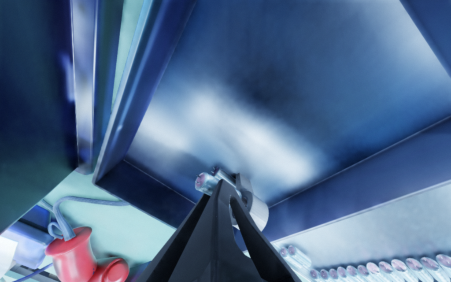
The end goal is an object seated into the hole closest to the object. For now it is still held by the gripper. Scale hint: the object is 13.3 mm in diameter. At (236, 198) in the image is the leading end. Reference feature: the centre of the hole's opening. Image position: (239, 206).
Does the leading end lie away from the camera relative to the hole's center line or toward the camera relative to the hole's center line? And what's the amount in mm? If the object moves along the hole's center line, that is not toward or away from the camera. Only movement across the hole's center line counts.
Away, 7 mm
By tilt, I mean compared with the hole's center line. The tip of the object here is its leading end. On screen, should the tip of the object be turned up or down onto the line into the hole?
down
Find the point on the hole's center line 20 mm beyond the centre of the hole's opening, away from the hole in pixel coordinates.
(221, 193)
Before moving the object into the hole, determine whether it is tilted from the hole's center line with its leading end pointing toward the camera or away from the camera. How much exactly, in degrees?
Away, 18°
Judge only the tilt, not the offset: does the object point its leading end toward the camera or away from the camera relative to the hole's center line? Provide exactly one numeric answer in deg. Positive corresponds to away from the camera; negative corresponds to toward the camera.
18
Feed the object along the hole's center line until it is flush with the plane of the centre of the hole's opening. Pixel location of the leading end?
(238, 200)
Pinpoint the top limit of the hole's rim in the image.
(245, 197)
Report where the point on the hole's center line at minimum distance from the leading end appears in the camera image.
(237, 204)
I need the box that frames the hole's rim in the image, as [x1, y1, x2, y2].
[233, 197, 247, 217]
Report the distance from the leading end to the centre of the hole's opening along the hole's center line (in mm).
3 mm
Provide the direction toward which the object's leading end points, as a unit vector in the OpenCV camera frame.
[0.66, 0.53, 0.53]
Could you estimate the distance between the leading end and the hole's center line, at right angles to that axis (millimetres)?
8 mm
